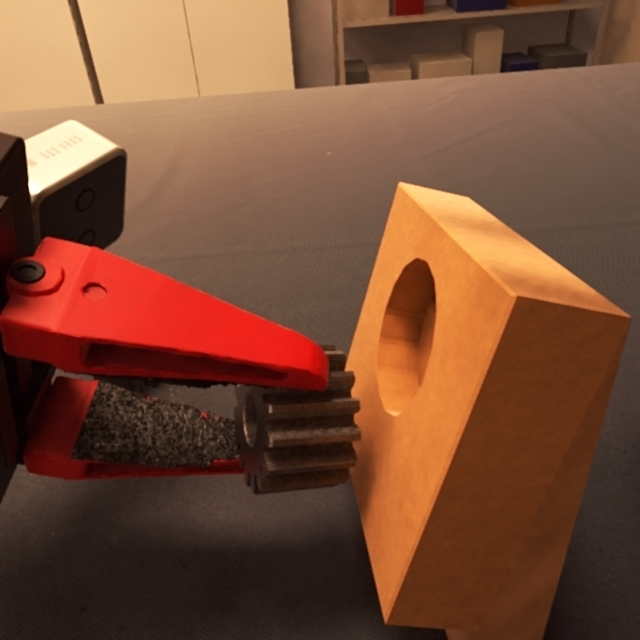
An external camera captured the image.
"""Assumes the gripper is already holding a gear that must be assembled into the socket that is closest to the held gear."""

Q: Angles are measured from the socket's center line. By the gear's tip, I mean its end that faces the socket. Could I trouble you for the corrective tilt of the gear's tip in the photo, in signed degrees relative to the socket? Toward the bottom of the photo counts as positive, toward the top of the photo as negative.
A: +10°

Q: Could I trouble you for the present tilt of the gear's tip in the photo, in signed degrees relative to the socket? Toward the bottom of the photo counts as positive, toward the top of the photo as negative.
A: -10°

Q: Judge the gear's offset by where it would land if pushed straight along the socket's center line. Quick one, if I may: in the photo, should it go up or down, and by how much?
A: Up, 25.1 mm

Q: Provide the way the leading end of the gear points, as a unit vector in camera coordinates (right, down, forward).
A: [0.93, 0.00, 0.36]

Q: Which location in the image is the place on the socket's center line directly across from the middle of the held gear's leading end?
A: (362, 329)

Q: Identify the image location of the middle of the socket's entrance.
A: (403, 336)

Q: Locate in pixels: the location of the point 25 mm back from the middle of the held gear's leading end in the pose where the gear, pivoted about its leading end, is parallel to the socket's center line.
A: (250, 401)

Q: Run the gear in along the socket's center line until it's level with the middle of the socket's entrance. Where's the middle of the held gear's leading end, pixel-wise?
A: (370, 419)

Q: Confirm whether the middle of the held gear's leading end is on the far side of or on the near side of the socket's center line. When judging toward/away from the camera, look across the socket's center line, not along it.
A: far side

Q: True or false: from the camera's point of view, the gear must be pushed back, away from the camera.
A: False

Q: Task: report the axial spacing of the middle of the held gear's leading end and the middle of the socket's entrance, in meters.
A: 0.0120 m

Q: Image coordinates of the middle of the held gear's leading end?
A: (332, 413)

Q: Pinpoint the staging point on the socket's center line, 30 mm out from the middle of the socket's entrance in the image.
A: (297, 317)

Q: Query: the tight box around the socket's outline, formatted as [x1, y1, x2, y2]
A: [377, 258, 436, 415]

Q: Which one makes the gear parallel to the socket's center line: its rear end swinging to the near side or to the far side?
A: far side

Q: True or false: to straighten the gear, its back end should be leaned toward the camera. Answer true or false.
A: false

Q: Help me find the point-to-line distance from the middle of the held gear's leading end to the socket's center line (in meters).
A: 0.0312 m
